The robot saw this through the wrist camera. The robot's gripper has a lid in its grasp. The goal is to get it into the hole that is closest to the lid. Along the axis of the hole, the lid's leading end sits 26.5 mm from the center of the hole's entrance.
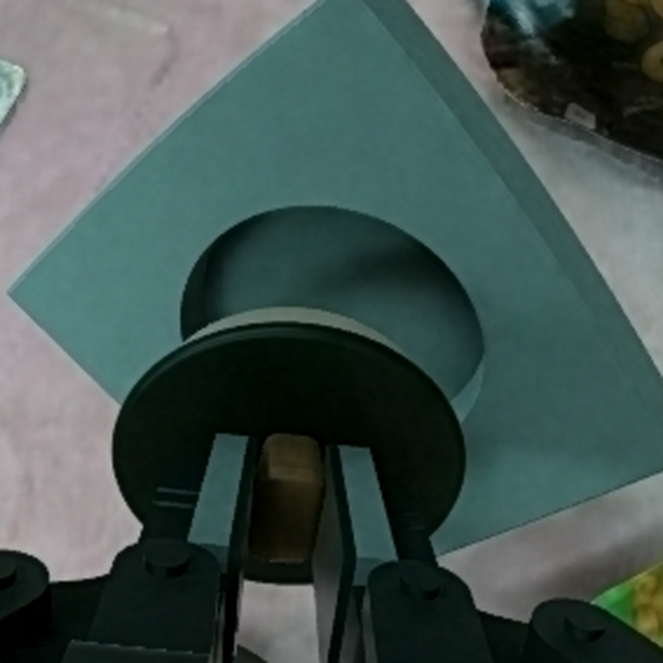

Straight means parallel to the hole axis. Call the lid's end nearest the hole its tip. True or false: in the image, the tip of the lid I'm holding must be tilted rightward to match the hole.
True
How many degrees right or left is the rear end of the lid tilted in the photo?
13° right.
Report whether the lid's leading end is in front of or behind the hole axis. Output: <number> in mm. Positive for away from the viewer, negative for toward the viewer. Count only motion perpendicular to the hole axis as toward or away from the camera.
-1
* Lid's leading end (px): (290, 425)
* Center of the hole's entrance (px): (326, 350)
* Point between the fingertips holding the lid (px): (285, 513)
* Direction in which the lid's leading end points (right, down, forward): [-0.01, -0.72, 0.70]
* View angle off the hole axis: 36°
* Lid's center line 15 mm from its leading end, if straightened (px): (266, 480)
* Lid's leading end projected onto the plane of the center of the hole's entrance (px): (324, 345)
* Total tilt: 13°
